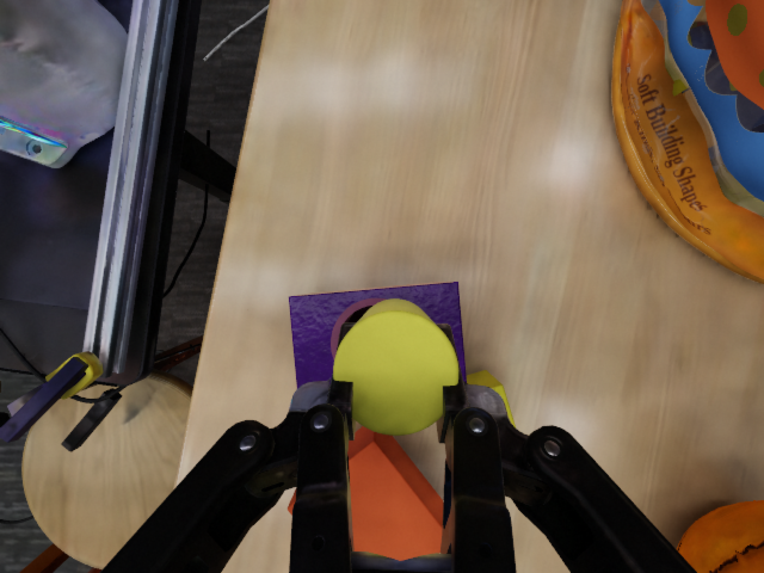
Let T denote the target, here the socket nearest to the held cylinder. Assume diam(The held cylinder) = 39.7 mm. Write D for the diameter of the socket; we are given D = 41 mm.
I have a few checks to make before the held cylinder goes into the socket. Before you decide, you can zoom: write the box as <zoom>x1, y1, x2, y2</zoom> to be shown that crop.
<zoom>280, 260, 460, 440</zoom>
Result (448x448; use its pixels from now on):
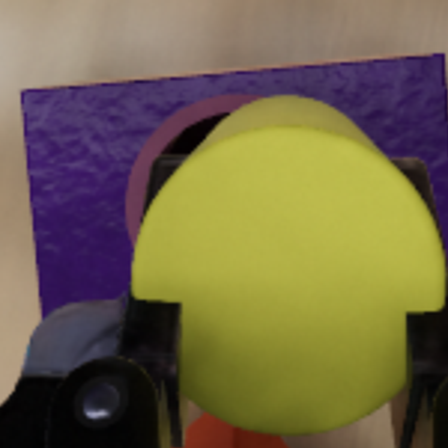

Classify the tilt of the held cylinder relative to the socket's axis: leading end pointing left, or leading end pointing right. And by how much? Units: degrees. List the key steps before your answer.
Leading end at (287, 188)
50 mm back along its center line: (288, 239)
If it were straight, that would be at (292, 239)
The difference has a component of 4.3 px left
At about 6.49 px/mm, that's 4.3 / 6.49 = 0.7 mm
Its back end leans asin(0.7 / 50) = 1° that way, so its leading end points right
So: right, 1°

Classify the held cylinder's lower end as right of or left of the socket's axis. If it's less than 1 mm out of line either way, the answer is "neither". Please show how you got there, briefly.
Leading end at (287, 188), socket at (240, 207)
Gap along the axis ≈ 0.5 mm
Pushed straight in, it lands at (286, 188)
Its miss has a component of 46.7 px right
Scale that way ≈ 4.73 px/mm
Offset = 46.7 / 4.73 = 9.9 mm
So: right

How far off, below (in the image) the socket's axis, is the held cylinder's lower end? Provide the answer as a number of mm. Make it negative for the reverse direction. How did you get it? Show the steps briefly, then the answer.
Leading end at (287, 188), socket at (240, 207)
Gap along the axis ≈ 0.5 mm
Pushed straight in, it lands at (286, 188)
Its miss has a component of 19.6 px up in the image
Scale that way ≈ 4.68 px/mm
Offset = 19.6 / 4.68 = 4.2 mm
So: -4.2

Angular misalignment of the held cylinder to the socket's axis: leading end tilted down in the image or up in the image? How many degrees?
0°

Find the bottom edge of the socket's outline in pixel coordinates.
(240, 303)

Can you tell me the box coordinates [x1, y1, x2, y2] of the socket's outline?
[144, 112, 336, 302]

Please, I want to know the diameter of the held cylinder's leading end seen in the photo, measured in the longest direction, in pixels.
189 px

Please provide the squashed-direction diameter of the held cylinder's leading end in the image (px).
185 px

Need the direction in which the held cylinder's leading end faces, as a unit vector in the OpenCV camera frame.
[0.03, -0.01, 1.00]

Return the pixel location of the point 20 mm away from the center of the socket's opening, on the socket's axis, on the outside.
(236, 226)

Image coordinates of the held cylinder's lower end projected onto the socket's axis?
(240, 208)
